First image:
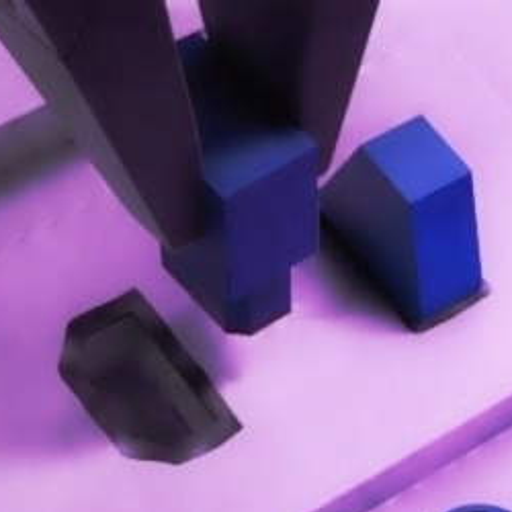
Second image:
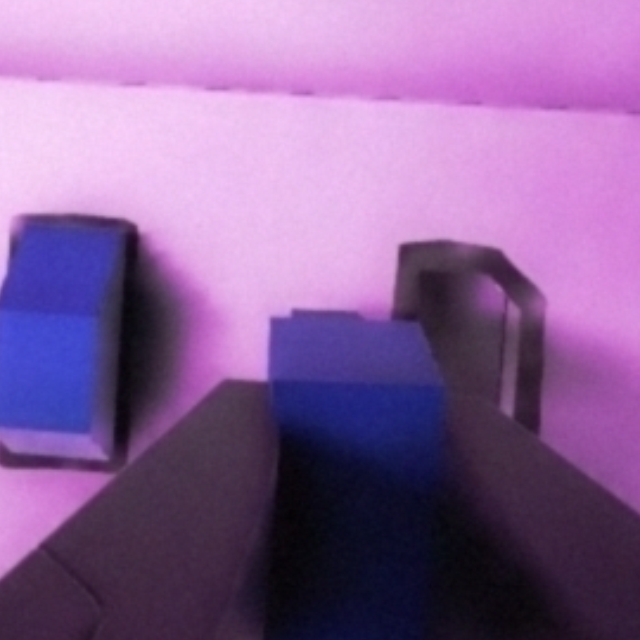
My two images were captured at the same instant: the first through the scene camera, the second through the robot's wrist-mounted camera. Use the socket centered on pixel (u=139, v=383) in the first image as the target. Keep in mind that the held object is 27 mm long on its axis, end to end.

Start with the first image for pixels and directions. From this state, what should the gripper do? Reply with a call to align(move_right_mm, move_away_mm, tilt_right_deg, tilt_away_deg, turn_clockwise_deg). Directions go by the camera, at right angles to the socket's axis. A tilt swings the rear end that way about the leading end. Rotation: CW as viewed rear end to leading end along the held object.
align(-8.7, -9.0, 5, -5, 0)
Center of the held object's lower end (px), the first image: (221, 282)
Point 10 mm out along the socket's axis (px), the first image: (140, 335)
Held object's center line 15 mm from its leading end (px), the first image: (215, 191)
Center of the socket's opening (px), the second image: (465, 370)
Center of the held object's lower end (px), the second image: (331, 402)
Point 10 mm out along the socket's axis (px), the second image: (479, 392)
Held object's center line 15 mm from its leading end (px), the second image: (341, 465)
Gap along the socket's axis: 8 mm
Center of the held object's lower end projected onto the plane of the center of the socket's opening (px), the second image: (328, 385)
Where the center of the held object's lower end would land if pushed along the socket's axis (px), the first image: (218, 322)
